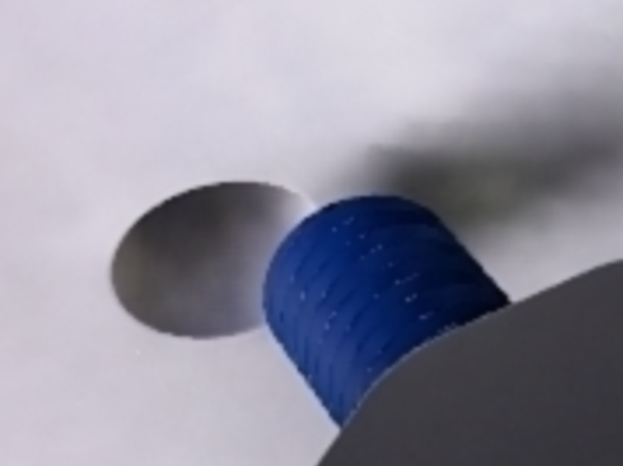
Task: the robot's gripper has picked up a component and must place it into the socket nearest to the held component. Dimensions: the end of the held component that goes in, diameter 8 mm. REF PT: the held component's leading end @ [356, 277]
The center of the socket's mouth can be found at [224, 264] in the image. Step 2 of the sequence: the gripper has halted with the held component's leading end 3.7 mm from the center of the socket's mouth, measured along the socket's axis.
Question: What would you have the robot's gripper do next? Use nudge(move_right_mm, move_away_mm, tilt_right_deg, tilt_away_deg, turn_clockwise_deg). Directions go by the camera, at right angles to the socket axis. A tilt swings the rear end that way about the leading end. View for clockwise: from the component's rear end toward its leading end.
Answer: nudge(-5.1, 1.2, -12, 15, 0)
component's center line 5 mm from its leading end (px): [403, 335]
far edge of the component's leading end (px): [381, 356]
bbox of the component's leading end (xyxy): [261, 186, 448, 365]
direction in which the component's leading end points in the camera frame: [-0.45, -0.43, 0.79]
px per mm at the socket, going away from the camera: 16.6
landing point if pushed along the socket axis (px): [338, 213]
